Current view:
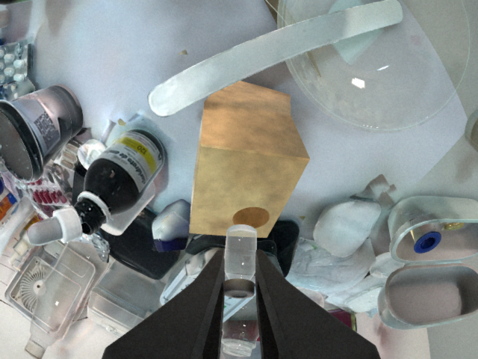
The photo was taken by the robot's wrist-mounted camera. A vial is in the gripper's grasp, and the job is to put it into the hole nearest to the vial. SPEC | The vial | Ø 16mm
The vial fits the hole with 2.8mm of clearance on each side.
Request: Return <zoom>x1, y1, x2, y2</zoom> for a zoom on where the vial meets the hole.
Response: <zoom>200, 170, 340, 310</zoom>
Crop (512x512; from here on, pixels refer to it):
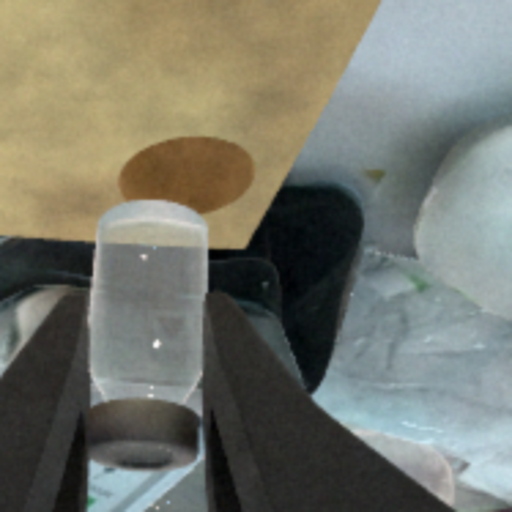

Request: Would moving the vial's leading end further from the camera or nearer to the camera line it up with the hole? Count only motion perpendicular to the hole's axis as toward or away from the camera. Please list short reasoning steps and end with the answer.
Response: Leading end at (152, 231), hole at (187, 179)
Gap along the axis ≈ 11.9 mm
Pushed straight in, it lands at (146, 165)
Its miss has a component of 17.9 px nearer to the camera
Scale that way ≈ 3.77 px/mm
Offset = 17.9 / 3.77 = 4.7 mm
Answer: further

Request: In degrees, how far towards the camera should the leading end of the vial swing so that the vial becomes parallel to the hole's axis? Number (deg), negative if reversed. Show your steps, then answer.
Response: Leading end at (152, 231)
30 mm back along its center line: (142, 425)
If it were straight, that would be at (171, 425)
The difference has a component of 1.2 px nearer to the camera
At about 2.6 px/mm, that's 1.2 / 2.6 = 0.5 mm
Its tail end leans asin(0.5 / 30) = 1° that way, so its leading end points further from the camera
Answer: 1

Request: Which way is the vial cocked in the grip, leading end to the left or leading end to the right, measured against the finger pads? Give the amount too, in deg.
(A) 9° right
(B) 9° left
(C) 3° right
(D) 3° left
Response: C

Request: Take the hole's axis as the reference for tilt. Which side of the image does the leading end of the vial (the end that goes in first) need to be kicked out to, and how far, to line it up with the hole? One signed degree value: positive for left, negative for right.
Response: 7°

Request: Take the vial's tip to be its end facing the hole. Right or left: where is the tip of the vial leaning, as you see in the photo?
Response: right
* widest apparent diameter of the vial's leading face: 111 px
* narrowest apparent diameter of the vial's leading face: 59 px
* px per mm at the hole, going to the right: 6.4
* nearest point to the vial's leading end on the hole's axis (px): (195, 243)
